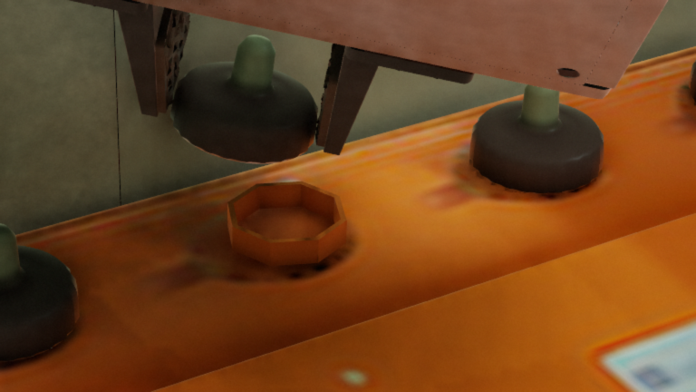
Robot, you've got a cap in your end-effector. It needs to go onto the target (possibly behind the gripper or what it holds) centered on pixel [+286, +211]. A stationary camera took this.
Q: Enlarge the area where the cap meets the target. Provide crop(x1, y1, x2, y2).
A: crop(60, 0, 390, 330)
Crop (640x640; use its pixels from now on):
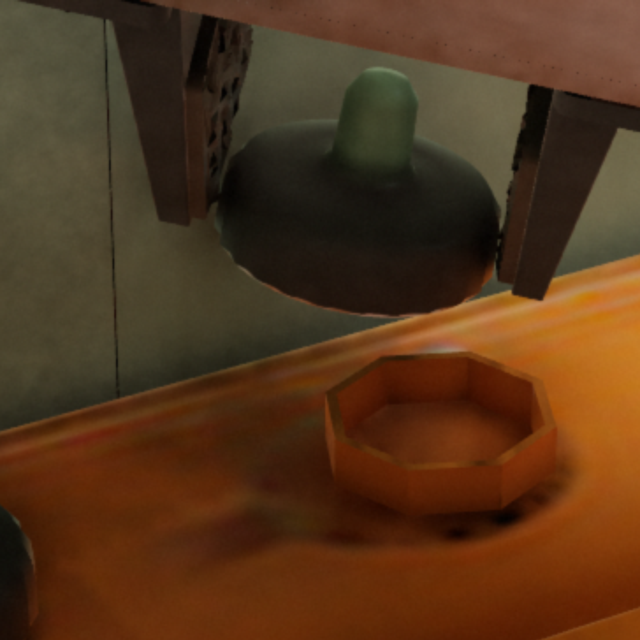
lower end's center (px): (353, 250)
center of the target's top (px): (439, 409)
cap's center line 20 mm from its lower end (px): (379, 109)
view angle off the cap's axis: 63°
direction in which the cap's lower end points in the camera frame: [-0.19, 0.86, 0.48]
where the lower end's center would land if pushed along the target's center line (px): (353, 378)
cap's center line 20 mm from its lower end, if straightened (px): (353, 109)
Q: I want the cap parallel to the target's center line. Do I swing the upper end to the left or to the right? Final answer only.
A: left
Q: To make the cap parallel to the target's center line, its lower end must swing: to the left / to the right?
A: right
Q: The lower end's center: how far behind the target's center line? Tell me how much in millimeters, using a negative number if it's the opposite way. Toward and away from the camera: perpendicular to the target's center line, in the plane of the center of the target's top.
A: 7
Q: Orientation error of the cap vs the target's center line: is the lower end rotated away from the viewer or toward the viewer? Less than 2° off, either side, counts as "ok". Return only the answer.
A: ok
